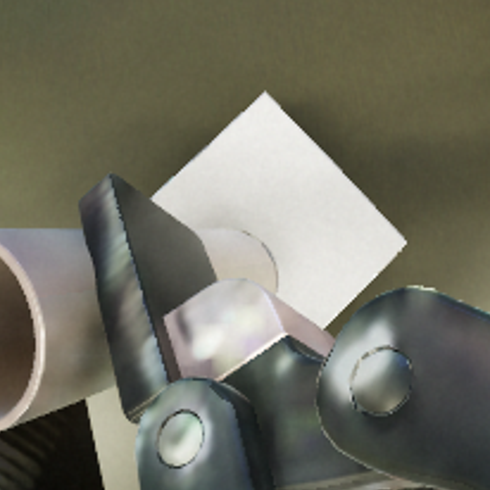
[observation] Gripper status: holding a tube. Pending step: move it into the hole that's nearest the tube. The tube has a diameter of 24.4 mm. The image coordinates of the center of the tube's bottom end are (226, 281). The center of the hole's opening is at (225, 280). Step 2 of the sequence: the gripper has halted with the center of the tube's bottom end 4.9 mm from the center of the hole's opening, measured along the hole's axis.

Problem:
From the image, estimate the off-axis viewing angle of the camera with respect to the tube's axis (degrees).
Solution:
20

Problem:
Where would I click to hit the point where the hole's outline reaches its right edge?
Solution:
(278, 279)

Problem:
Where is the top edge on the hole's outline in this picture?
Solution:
(225, 226)

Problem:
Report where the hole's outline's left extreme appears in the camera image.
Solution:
(172, 280)

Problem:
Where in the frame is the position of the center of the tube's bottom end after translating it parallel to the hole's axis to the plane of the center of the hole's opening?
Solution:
(224, 281)

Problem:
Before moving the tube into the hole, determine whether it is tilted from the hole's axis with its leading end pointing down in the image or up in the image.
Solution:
Up

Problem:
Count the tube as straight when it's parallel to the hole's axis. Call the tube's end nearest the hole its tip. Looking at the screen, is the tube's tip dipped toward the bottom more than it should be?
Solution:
No

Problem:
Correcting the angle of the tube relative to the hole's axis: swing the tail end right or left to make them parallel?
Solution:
Right

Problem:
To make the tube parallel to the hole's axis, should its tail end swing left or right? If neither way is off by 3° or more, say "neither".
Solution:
Right

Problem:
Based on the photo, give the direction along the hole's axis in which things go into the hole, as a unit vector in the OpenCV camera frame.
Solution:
[0.04, 0.16, 0.99]
